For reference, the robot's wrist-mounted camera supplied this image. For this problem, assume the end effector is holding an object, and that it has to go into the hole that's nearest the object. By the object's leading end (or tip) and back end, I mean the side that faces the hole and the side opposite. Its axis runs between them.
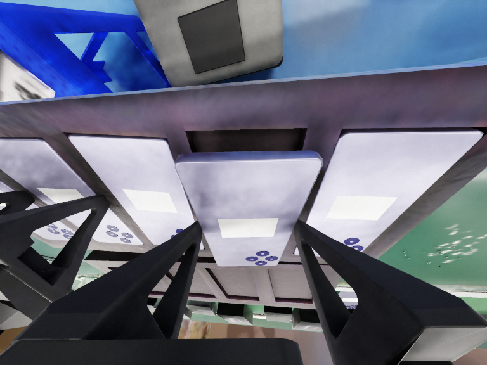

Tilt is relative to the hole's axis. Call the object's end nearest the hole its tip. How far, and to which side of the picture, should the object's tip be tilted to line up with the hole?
6° to the right

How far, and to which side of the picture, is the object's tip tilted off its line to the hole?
6° to the left

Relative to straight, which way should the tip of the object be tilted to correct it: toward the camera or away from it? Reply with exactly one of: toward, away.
away

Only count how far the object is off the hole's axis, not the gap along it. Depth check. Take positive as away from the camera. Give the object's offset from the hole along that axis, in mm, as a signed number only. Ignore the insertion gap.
+3.1

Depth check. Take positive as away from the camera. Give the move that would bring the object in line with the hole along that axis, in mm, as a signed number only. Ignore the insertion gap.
-3.1

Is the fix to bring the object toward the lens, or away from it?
Toward the lens, 3.1 mm.

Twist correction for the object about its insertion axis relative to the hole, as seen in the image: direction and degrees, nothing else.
counterclockwise 2°

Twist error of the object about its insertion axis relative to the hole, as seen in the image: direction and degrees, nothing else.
clockwise 2°

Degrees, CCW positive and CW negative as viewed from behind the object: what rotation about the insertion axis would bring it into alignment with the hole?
2°
